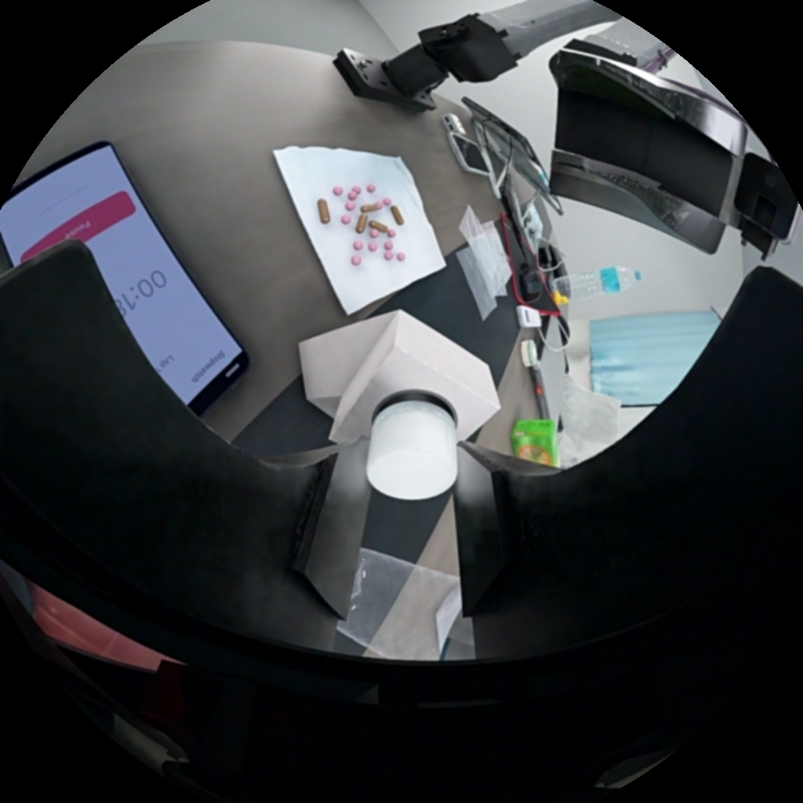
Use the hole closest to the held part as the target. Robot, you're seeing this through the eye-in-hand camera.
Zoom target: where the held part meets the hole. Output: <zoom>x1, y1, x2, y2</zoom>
<zoom>330, 350, 520, 540</zoom>
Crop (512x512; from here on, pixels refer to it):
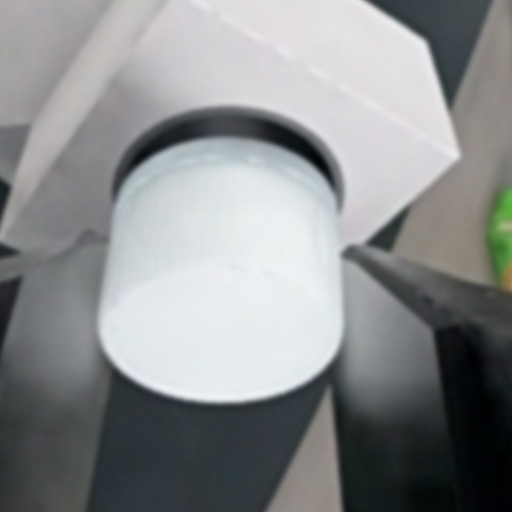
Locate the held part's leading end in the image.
[225, 222]
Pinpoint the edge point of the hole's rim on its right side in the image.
[336, 202]
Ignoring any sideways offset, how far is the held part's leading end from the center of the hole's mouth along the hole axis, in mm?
8 mm
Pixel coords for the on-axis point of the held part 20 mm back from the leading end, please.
[220, 338]
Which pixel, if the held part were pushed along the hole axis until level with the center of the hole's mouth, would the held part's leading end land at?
[227, 183]
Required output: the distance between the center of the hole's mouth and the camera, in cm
12.5 cm
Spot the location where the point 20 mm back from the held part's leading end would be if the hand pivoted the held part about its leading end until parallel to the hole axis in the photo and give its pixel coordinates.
[220, 335]
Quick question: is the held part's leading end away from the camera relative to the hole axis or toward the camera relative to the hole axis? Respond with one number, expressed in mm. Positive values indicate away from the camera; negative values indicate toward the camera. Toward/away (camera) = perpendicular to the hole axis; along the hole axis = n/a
-3
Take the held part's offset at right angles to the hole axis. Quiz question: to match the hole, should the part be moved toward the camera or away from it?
Away from it
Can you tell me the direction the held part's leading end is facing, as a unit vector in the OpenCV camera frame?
[0.06, -0.66, 0.75]
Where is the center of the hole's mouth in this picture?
[227, 199]
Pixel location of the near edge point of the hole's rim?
[231, 113]
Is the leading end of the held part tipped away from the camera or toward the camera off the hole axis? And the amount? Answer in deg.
Toward, 1.8 degrees
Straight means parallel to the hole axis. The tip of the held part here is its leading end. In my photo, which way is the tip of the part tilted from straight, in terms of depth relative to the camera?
Toward the camera
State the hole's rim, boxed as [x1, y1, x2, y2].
[121, 114, 335, 270]
